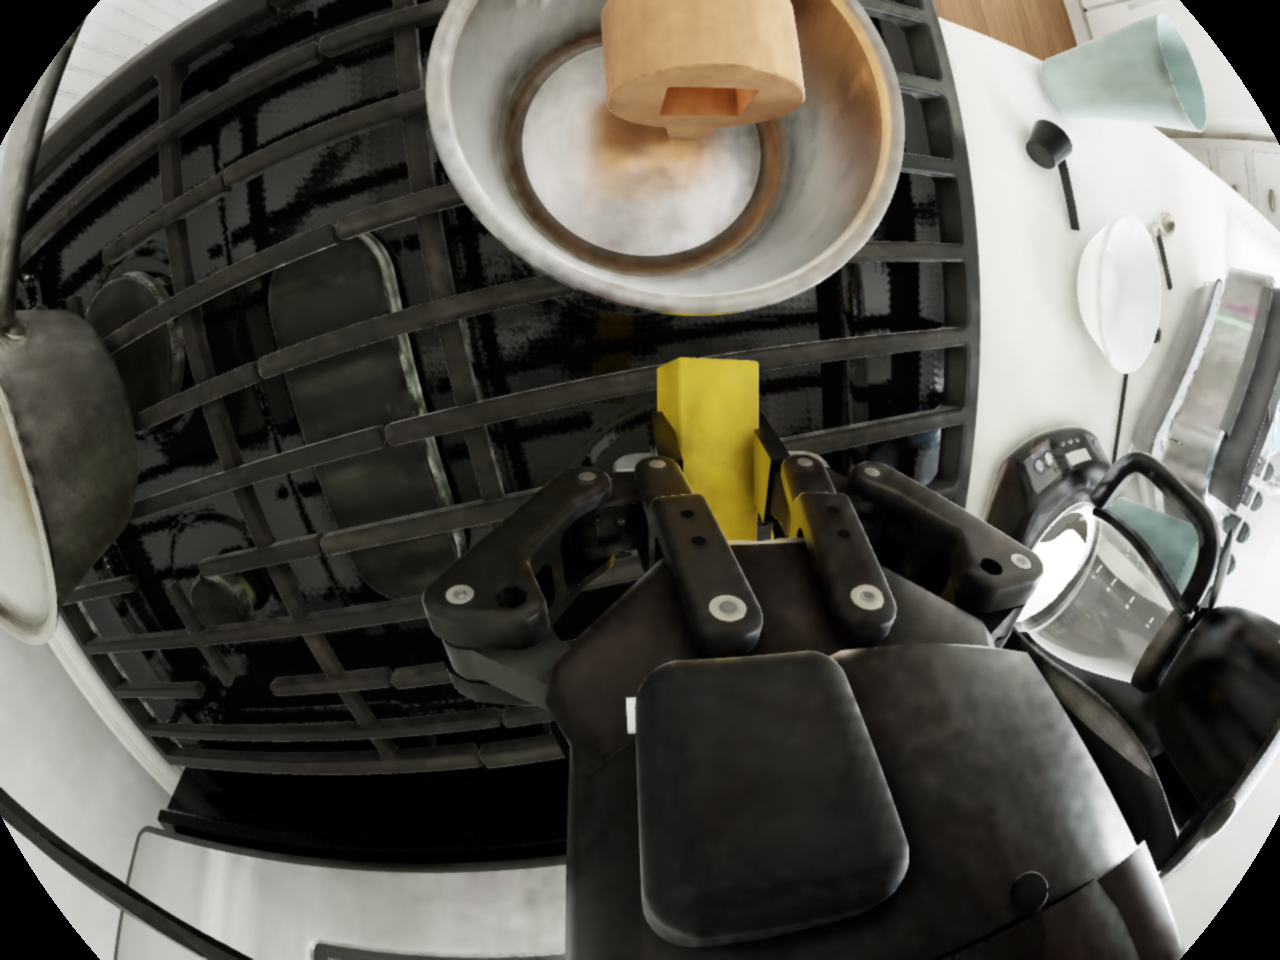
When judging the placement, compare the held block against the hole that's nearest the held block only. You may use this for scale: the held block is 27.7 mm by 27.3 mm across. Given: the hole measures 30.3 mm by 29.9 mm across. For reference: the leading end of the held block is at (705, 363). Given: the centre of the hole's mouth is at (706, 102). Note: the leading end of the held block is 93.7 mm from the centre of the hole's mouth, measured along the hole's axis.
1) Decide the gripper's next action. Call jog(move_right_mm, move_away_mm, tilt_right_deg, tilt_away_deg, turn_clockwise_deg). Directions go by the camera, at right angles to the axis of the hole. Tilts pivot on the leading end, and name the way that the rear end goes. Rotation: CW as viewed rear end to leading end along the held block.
jog(5.6, 11.0, 1, 17, -10)

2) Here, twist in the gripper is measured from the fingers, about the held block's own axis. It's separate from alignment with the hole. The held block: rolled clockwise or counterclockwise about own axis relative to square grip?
Clockwise

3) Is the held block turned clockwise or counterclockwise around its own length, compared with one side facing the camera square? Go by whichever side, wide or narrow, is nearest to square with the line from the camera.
Clockwise

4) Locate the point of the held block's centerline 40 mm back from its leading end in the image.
(705, 482)

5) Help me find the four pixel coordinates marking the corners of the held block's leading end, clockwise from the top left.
(656, 367), (678, 356), (759, 360), (727, 369)

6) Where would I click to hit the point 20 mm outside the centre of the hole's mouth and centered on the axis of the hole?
(710, 153)

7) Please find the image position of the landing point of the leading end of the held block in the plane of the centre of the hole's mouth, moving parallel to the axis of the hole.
(688, 92)

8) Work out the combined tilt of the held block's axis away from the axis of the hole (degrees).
17 degrees
